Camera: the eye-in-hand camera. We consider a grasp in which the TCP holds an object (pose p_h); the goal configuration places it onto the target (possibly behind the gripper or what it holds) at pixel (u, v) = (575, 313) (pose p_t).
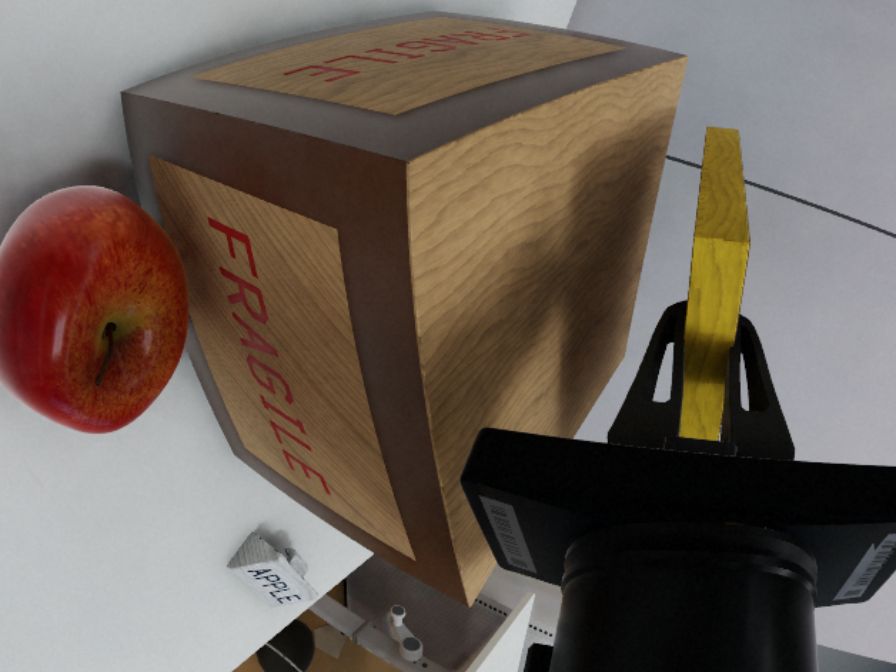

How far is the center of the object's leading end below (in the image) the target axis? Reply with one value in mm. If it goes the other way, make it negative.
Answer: -3.5
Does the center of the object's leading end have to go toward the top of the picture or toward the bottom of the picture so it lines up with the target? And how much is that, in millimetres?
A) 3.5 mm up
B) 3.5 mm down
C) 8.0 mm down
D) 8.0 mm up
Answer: B
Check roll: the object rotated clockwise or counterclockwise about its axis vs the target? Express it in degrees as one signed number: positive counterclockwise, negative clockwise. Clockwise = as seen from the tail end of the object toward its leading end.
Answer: -1
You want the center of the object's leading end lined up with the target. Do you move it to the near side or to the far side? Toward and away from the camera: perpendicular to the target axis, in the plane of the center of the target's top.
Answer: Near side
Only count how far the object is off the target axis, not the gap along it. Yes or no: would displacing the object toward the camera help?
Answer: Yes
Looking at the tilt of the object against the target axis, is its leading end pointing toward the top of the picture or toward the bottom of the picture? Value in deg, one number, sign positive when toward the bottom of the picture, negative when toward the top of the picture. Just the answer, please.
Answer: +14
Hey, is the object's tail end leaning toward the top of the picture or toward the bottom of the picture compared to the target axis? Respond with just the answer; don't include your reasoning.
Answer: Up
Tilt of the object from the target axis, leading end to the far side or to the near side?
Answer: Near side
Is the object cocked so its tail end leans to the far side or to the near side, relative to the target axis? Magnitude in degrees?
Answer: Far side, 5 degrees
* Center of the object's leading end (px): [684, 344]
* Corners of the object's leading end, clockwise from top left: [706, 125], [680, 390], [662, 565], [693, 236]
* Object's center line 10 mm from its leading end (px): [706, 346]
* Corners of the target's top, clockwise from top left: [408, 161], [689, 55], [625, 356], [470, 608]
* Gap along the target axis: 46.5 mm
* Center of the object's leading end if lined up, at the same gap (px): [676, 349]
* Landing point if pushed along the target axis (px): [592, 310]
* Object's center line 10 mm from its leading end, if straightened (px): [704, 351]
